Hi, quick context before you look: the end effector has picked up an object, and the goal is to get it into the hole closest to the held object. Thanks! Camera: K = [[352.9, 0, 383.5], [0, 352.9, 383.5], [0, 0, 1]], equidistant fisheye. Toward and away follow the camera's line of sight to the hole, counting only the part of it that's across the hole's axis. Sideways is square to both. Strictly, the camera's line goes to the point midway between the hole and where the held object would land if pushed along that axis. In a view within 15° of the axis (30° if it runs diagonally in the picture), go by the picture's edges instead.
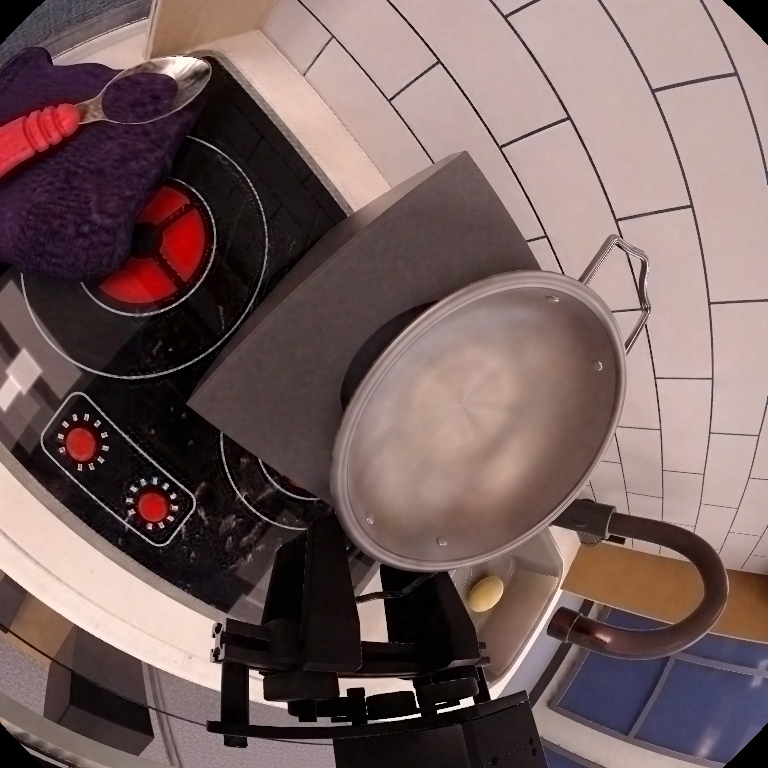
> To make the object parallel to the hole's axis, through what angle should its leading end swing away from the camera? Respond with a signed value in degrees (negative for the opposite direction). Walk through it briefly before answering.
Leading end at (461, 404)
30 mm back along its center line: (510, 453)
If it were straight, that would be at (492, 465)
The difference has a component of 1.6 px toward the camera
At about 2.24 px/mm, that's 1.6 / 2.24 = 0.7 mm
Its rear end leans asin(0.7 / 30) = 1° that way, so its leading end points away from the camera
Answer: -1

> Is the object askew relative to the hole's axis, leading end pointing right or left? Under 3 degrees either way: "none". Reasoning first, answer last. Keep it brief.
Leading end at (461, 404)
30 mm back along its center line: (510, 453)
If it were straight, that would be at (492, 465)
The difference has a component of 21.0 px right
At about 3.58 px/mm, that's 21.0 / 3.58 = 5.9 mm
Its rear end leans asin(5.9 / 30) = 11° that way, so its leading end points left
Answer: Left

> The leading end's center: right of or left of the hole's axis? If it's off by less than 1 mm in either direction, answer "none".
Right

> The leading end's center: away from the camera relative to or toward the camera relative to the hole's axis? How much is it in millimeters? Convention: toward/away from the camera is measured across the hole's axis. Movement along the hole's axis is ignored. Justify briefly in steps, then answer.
Leading end at (461, 404), hole at (448, 401)
Gap along the axis ≈ 6.2 mm
Pushed straight in, it lands at (456, 394)
Its miss has a component of 3.0 px toward the camera
Scale that way ≈ 2.19 px/mm
Offset = 3.0 / 2.19 = 1.4 mm
Answer: Toward, 1.4 mm

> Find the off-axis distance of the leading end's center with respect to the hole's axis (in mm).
3.9 mm

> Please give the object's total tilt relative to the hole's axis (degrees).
11 degrees
